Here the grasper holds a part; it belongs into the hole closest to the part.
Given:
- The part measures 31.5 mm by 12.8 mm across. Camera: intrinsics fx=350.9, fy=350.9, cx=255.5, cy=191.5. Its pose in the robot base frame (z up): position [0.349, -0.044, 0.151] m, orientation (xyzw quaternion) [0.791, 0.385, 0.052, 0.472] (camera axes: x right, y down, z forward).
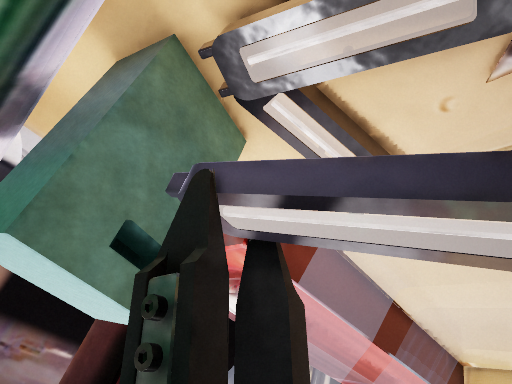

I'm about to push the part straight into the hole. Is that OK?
No. Tilt the part's back end 6° toward the top of the picture and 2° further from the camera, pivoting on its leading end. Turn it 7° clockwise, as seen from its back end. Shift the part 2.07 cm toward the bottom of the picture and 0.31 cm further from the camera. Then slide it straight in.
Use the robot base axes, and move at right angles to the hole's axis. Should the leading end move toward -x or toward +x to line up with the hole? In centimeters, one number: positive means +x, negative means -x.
1.38
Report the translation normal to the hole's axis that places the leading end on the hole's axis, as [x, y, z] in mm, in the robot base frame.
[13.8, -4.1, 15.1]
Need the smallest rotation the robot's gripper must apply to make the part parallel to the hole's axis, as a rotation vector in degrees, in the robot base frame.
[-6, 2, 2]
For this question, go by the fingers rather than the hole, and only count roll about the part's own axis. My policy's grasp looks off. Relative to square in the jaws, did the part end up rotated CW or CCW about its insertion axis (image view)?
CW
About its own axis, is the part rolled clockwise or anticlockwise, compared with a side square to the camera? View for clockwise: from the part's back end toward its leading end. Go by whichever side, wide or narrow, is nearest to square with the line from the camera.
clockwise
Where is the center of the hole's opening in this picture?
(146, 253)
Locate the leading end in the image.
(189, 199)
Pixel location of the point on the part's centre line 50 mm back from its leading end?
(308, 205)
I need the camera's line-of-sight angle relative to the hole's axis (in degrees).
39°
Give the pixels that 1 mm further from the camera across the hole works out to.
1.9
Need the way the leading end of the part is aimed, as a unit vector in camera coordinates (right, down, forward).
[-0.81, -0.02, 0.59]
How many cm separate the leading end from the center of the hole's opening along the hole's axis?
2.96 cm
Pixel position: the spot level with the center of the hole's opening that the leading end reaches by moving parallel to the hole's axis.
(139, 204)
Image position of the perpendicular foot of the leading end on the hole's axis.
(197, 253)
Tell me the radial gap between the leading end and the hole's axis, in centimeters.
2.09 cm
